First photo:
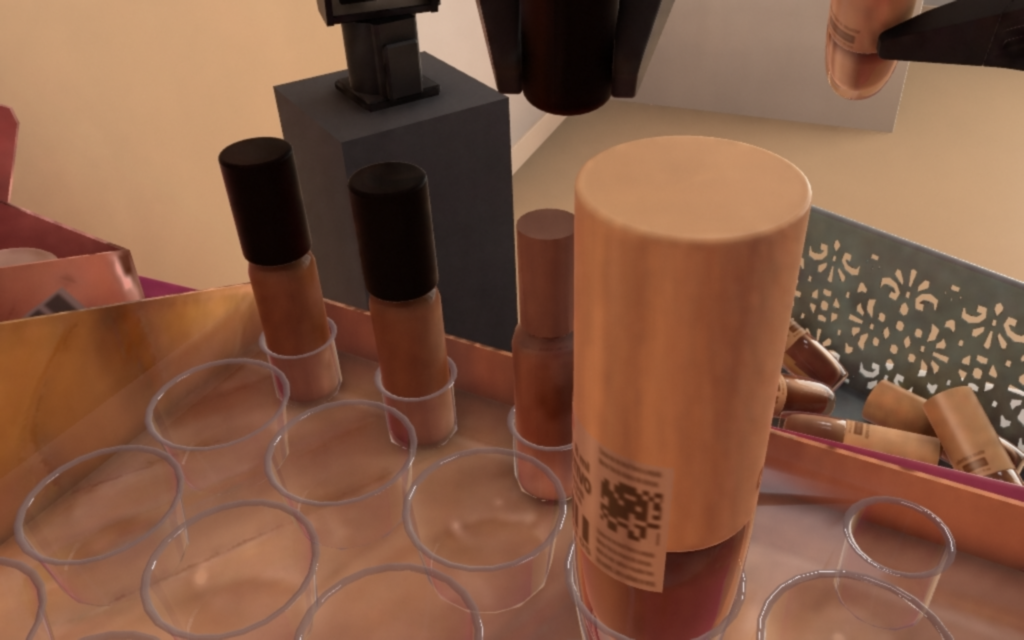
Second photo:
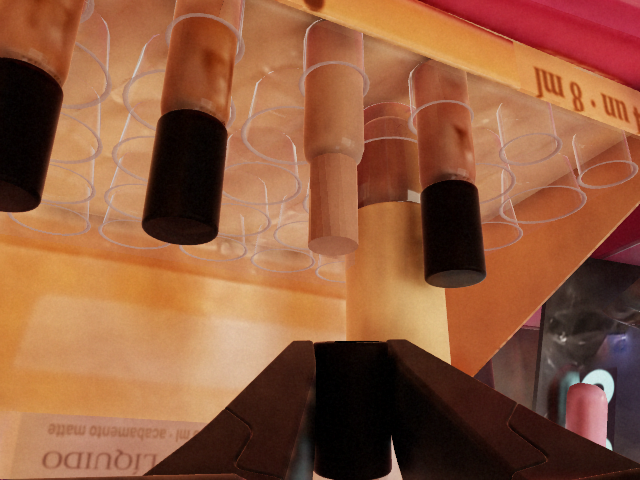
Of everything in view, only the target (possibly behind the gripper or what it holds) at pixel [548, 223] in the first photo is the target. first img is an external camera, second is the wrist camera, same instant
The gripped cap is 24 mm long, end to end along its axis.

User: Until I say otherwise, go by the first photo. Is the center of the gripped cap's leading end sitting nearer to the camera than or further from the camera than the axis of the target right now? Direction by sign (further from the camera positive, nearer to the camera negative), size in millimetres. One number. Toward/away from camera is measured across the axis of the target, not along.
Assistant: 4.5

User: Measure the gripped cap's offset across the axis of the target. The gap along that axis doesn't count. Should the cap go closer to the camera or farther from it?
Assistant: Closer

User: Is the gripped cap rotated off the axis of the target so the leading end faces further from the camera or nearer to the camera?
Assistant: further

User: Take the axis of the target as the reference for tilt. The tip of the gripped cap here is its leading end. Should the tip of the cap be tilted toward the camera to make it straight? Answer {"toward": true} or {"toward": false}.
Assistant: {"toward": true}
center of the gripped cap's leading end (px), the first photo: (567, 89)
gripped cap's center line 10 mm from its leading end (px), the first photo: (568, 34)
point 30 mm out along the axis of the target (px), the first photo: (545, 50)
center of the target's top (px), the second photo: (333, 246)
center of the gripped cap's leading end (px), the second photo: (350, 341)
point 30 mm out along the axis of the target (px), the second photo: (332, 387)
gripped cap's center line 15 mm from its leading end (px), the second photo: (352, 422)
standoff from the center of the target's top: 22.0 mm
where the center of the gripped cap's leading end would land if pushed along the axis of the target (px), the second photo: (349, 237)
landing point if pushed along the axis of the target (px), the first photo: (567, 210)
